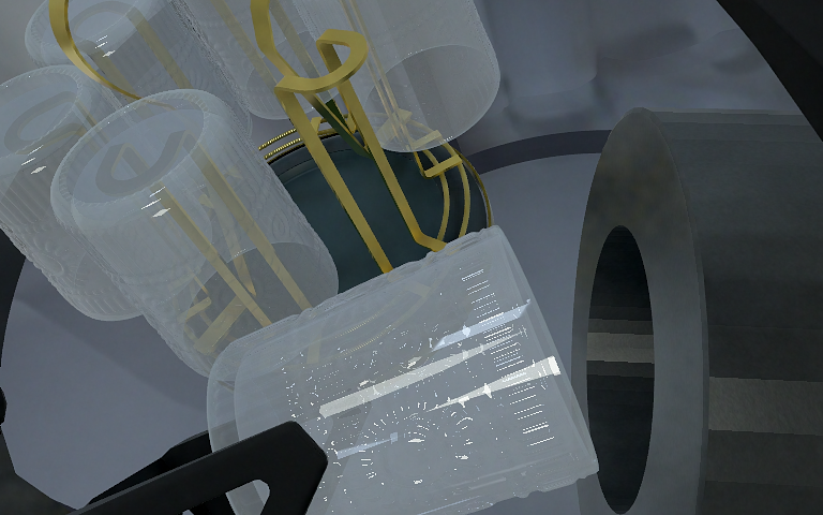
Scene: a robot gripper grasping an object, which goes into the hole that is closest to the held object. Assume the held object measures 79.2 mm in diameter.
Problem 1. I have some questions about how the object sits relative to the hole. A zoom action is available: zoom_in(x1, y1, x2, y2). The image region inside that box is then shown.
zoom_in(210, 25, 700, 515)
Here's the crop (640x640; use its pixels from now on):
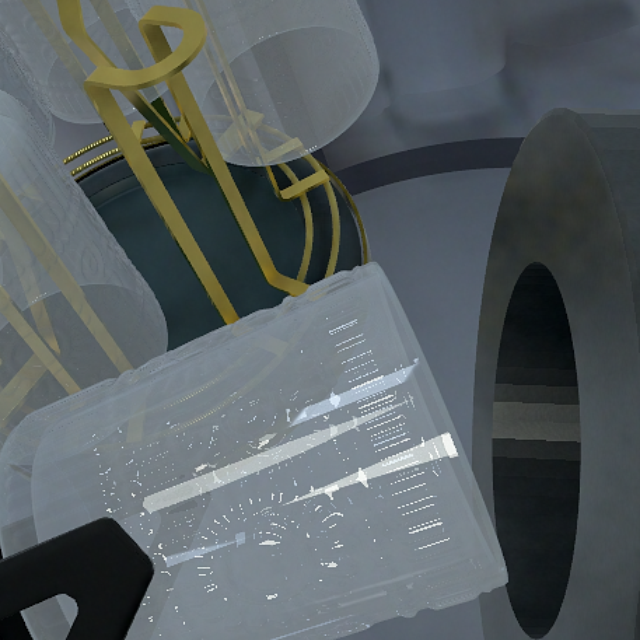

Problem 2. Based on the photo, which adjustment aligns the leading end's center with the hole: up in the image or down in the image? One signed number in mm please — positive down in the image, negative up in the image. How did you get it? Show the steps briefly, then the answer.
Leading end at (439, 416), hole at (527, 444)
Gap along the axis ≈ 19.5 mm
Pushed straight in, it lands at (524, 420)
Its miss has a component of 24.4 px up in the image
Scale that way ≈ 4.42 px/mm
Offset = 24.4 / 4.42 = 5.5 mm
Answer: +5.5

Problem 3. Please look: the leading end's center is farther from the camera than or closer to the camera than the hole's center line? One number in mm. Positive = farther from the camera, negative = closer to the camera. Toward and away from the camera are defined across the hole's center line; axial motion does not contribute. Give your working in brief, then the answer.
Leading end at (439, 416), hole at (527, 444)
Gap along the axis ≈ 19.5 mm
Pushed straight in, it lands at (524, 420)
Its miss has a component of 3.0 px farther from the camera
Scale that way ≈ 1.01 px/mm
Offset = 3.0 / 1.01 = 3.0 mm
Answer: +3.0

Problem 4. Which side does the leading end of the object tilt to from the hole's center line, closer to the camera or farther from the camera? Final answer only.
Closer

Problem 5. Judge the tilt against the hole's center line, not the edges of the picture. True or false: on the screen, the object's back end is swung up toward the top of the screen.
False
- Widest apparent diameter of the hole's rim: 377 px
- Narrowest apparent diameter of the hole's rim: 89 px
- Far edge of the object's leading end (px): (429, 413)
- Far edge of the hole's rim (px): (492, 440)
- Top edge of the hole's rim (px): (528, 264)
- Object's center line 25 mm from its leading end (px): (338, 454)
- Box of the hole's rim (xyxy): [492, 262, 580, 639]
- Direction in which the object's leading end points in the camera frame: [0.92, -0.37, -0.08]
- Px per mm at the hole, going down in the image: 4.5
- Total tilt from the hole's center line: 24°
